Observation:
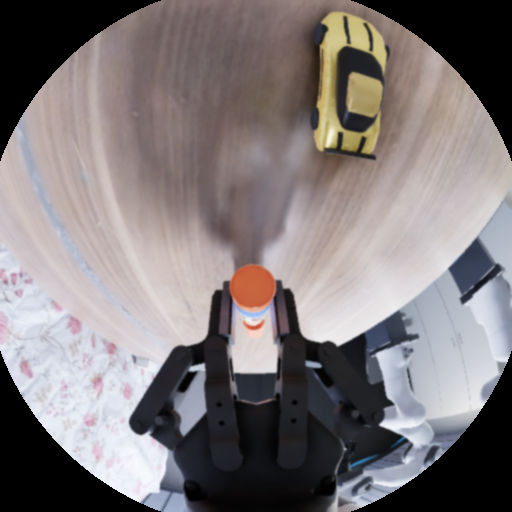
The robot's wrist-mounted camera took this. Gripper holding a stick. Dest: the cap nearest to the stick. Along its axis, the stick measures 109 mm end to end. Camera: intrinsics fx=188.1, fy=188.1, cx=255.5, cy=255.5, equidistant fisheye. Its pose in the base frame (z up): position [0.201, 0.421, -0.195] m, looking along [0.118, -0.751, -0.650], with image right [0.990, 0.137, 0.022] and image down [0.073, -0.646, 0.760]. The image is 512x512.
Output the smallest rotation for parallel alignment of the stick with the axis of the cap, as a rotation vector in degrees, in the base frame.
[-14, -2, 1]
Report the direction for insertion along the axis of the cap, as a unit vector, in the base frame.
[0.15, -0.99, 0.00]
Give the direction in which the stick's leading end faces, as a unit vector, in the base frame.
[0.13, -0.96, -0.24]
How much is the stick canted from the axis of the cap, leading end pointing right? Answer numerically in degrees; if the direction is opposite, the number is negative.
0
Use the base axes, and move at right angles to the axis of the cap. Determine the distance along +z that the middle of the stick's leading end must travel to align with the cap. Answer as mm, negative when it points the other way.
-4
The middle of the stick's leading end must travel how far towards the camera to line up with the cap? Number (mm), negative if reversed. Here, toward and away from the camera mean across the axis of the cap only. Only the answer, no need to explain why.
-4
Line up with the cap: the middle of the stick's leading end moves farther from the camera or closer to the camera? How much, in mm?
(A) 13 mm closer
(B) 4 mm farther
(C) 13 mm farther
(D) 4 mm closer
B
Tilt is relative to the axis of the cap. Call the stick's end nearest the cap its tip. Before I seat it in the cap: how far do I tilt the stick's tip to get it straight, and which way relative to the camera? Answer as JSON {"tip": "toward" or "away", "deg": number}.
{"tip": "toward", "deg": 14}
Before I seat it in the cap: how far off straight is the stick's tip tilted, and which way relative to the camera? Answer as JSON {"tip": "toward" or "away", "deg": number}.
{"tip": "away", "deg": 14}
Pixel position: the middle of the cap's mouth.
(253, 320)
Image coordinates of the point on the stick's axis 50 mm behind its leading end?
(253, 307)
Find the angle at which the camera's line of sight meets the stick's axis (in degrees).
8°
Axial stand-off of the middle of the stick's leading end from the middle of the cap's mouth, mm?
Can't tell exactly from this far: probably 15 to 39 mm. A closer look would help.
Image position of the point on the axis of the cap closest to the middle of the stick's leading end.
(253, 312)
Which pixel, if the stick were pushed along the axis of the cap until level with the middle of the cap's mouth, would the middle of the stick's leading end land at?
(253, 323)
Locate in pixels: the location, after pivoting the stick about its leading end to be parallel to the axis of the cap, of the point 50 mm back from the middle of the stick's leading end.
(251, 293)
